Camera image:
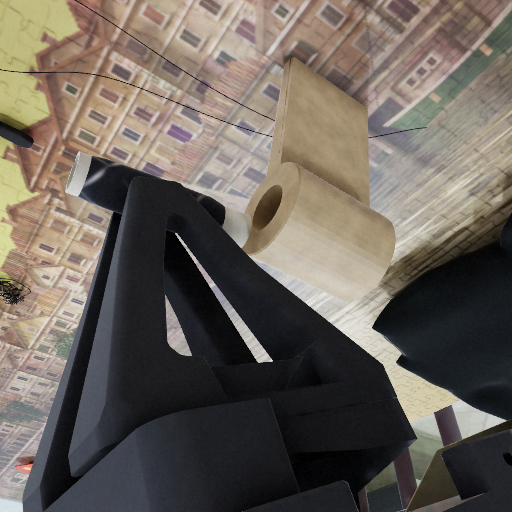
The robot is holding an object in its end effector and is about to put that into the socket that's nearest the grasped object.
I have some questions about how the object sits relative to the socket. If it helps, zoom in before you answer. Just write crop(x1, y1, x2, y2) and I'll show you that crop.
crop(60, 110, 300, 350)
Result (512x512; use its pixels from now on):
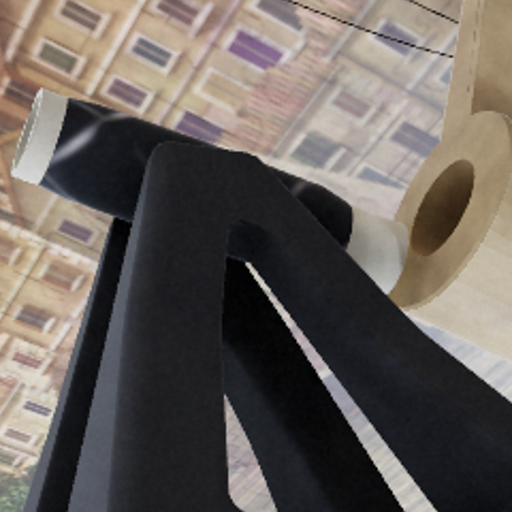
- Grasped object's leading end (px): (388, 260)
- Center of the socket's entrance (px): (441, 208)
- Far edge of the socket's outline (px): (422, 199)
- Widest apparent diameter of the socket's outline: 109 px
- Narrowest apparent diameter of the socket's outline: 43 px
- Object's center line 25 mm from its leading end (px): (228, 204)
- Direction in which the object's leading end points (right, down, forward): [0.85, 0.29, 0.44]
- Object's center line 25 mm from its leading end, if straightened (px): (235, 184)
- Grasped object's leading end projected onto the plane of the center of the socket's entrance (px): (404, 269)
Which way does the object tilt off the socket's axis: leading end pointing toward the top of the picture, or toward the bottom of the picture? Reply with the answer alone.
Up
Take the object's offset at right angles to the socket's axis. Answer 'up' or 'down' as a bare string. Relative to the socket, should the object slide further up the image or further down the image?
up
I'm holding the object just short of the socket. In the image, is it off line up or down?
down
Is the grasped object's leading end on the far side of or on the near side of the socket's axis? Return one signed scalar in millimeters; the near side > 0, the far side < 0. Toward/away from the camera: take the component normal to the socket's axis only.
-2
